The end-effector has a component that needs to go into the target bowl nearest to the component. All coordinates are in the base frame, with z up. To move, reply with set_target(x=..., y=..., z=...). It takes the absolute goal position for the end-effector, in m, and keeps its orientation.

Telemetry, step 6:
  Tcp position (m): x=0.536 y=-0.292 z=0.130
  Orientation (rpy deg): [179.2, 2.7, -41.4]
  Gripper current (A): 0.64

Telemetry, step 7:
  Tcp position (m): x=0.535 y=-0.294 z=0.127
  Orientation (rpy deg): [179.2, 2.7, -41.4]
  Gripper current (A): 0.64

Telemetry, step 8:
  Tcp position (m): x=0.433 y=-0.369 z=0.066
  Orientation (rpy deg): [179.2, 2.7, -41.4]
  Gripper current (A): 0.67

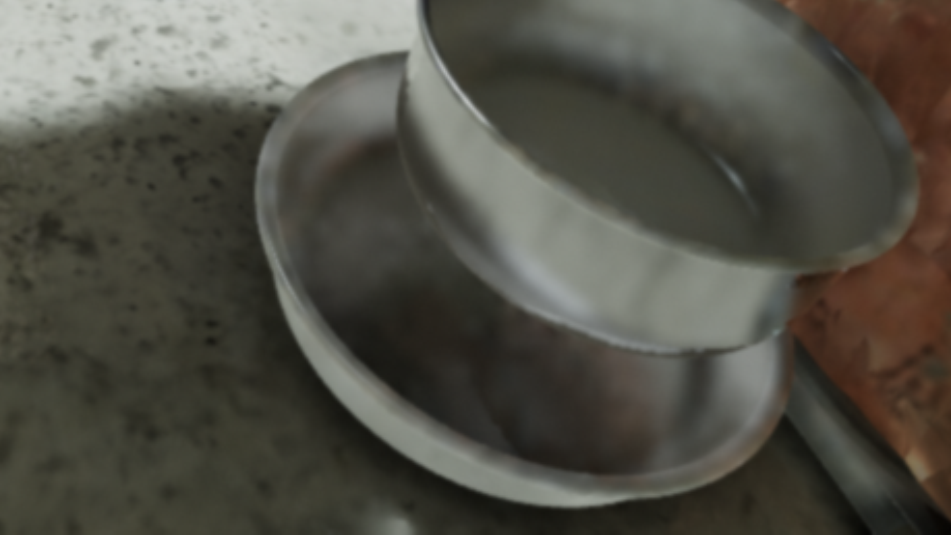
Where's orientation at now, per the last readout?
[179.2, 2.7, -41.4]
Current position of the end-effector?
x=0.433 y=-0.369 z=0.066
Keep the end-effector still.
set_target(x=0.433, y=-0.369, z=0.066)
